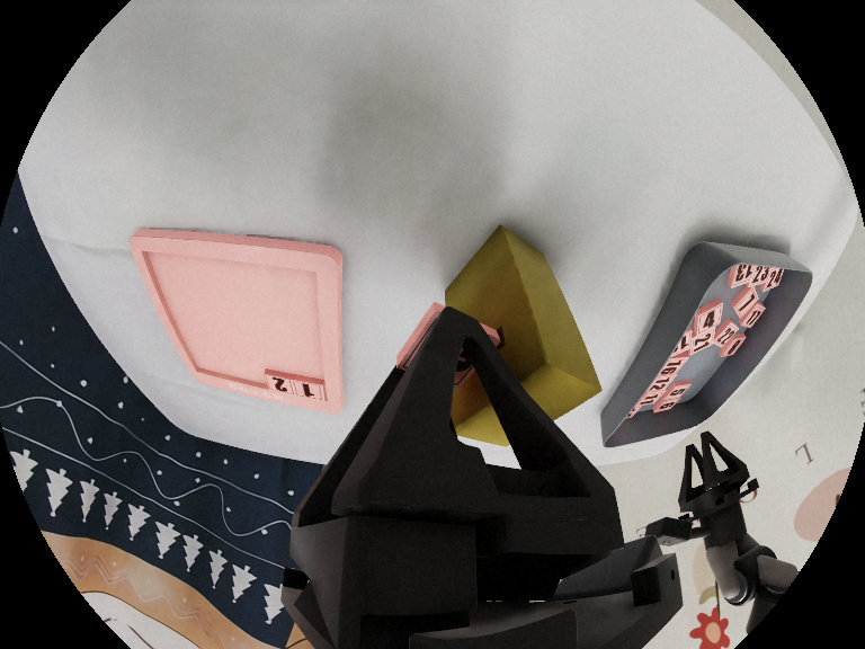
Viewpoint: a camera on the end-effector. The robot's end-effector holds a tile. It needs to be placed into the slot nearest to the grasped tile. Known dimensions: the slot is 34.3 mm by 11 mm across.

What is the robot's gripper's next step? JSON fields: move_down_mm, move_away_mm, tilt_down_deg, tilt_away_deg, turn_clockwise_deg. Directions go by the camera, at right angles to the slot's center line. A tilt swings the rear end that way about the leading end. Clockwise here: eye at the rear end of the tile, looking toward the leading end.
{"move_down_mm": -1.5, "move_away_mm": 5.8, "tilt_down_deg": -1, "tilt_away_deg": 1, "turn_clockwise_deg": 11}
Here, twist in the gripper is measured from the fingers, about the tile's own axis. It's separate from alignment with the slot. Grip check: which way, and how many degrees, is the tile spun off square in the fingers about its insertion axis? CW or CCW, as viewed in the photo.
CCW 11°
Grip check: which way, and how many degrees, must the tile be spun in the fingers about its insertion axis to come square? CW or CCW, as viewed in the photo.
CW 11°
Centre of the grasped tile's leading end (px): [477, 361]
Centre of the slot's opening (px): [477, 357]
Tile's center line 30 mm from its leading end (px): [414, 336]
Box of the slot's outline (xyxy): [454, 325, 505, 386]
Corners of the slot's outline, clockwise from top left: [454, 367], [501, 325], [505, 344], [455, 386]
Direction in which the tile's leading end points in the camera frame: [0.85, 0.36, 0.38]
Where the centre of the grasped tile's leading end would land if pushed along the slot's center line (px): [483, 363]
